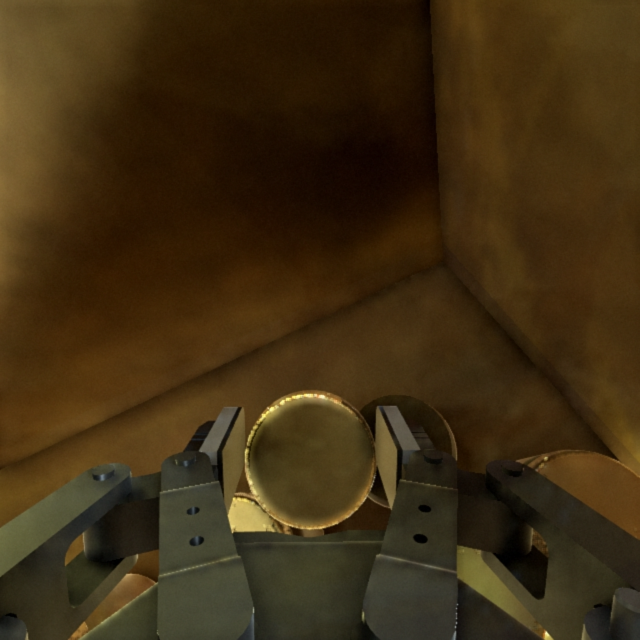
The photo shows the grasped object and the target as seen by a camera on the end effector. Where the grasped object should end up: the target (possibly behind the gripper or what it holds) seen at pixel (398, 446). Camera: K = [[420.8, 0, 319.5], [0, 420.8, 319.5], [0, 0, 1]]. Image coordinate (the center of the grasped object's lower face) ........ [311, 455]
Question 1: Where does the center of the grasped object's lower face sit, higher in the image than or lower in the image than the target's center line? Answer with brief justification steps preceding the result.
Leading end at [311, 455], target at [398, 446]
Gap along the axis ≈ 14.1 mm
Pushed straight on, it lands at [318, 457]
Its miss has a component of 10.0 px down in the image
Scale that way ≈ 2.48 px/mm
Offset = 10.0 / 2.48 = 4.0 mm
Answer: lower

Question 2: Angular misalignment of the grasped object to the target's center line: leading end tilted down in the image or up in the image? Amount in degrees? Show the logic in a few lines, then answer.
Leading end at [311, 455]
10 mm back along its center line: [310, 459]
If it were straight, that would be at [305, 453]
The difference has a component of 6.0 px down in the image
At about 2.8 px/mm, that's 6.0 / 2.8 = 2.1 mm
Its top leans asin(2.1 / 10) = 12° that way, so its leading end points up in the image
Answer: up, 12 deg

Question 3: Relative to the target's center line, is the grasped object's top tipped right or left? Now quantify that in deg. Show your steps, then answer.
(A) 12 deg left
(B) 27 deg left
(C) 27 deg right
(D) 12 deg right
Leading end at [311, 455]
10 mm back along its center line: [310, 459]
If it were straight, that would be at [305, 453]
The difference has a component of 5.5 px right
At about 2.6 px/mm, that's 5.5 / 2.6 = 2.1 mm
Its top leans asin(2.1 / 10) = 12° that way, so its leading end points left
Answer: D
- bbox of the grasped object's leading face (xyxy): [246, 390, 375, 523]
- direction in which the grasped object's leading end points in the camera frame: [-0.01, 0.16, 0.99]
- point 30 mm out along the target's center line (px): [395, 439]
